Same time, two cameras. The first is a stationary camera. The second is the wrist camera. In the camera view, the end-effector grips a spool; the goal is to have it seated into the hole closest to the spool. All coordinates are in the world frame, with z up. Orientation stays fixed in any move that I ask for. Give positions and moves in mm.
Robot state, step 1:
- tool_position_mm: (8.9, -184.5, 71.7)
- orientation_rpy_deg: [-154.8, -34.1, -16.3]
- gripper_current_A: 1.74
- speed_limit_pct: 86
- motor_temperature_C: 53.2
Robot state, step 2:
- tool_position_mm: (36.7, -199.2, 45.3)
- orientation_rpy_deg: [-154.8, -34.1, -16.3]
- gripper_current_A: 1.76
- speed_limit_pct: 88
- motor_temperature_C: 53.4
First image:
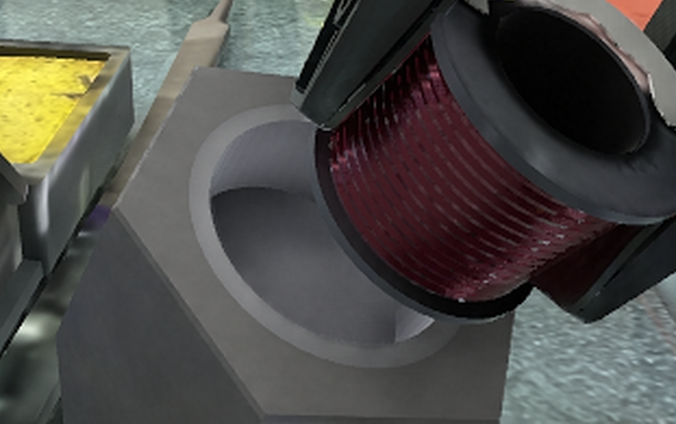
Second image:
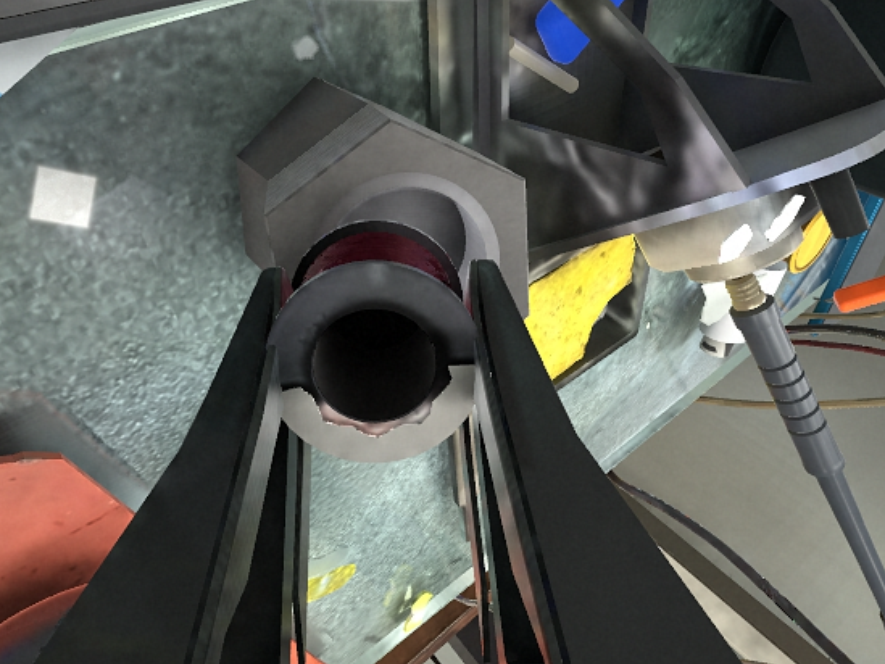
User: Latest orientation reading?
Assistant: [-154.8, -34.1, -16.3]
